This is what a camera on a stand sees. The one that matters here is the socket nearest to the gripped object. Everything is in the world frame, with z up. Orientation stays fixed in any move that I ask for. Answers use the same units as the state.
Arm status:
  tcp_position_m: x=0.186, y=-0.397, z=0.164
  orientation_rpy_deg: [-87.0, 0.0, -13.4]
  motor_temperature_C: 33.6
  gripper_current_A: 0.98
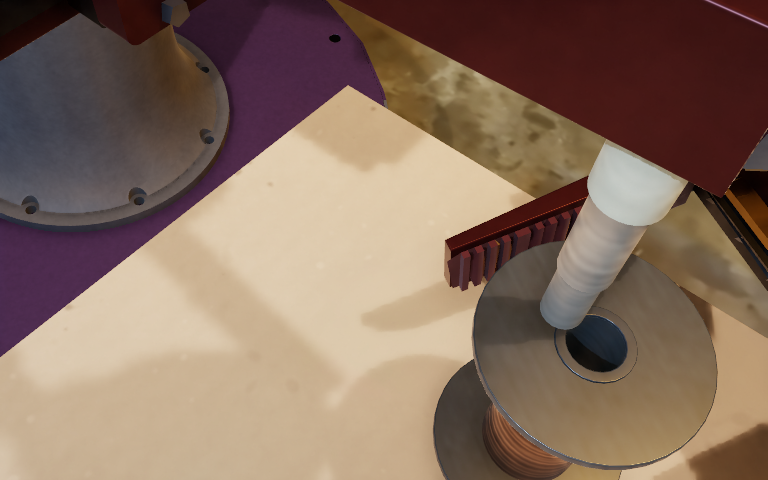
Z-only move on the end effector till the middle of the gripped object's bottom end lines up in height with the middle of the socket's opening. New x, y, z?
x=0.186, y=-0.397, z=0.161
